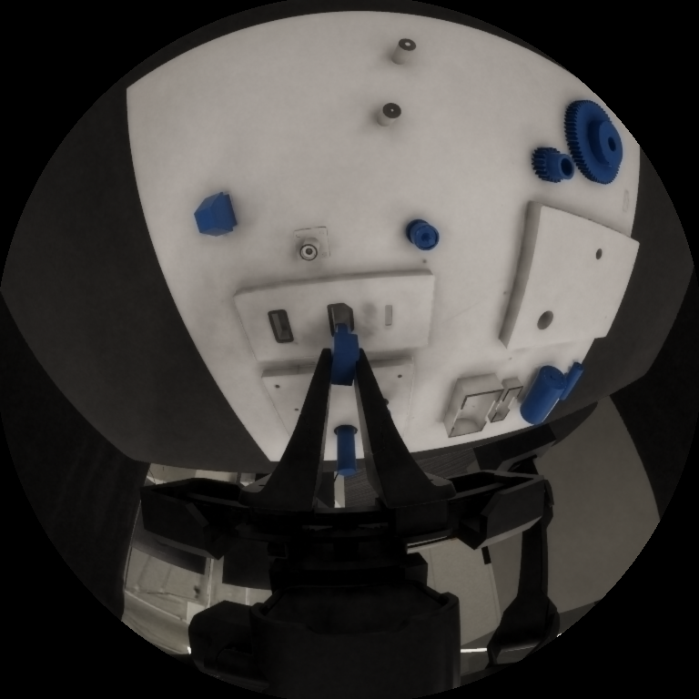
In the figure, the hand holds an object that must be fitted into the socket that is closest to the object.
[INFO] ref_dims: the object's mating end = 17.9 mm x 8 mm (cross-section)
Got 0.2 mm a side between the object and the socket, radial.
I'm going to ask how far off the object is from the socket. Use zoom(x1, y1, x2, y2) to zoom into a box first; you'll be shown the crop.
zoom(280, 270, 390, 380)
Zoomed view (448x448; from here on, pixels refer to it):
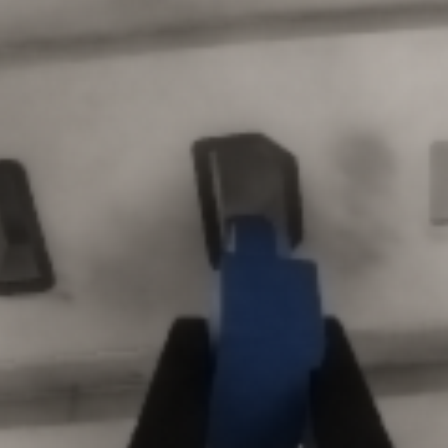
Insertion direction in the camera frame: [-0.04, -0.63, 0.78]
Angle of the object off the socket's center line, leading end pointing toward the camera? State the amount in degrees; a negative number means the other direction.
0
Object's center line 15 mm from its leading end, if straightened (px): [255, 341]
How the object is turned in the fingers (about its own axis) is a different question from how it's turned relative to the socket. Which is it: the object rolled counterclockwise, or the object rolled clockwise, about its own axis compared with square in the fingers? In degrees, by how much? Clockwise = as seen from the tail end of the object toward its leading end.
9° clockwise
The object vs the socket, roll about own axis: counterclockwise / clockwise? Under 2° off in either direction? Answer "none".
Clockwise
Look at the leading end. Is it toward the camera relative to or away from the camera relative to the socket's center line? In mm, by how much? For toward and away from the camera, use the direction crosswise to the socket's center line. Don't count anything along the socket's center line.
5.9 mm away
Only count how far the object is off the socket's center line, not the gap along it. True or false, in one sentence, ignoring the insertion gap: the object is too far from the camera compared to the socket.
True, it is too far from the camera.
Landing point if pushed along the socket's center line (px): [252, 237]
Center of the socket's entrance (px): [250, 203]
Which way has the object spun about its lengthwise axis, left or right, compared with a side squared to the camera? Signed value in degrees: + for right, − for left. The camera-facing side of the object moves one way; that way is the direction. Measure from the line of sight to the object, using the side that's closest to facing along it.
11
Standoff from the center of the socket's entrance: 8.6 mm
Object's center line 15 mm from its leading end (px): [256, 341]
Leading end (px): [253, 272]
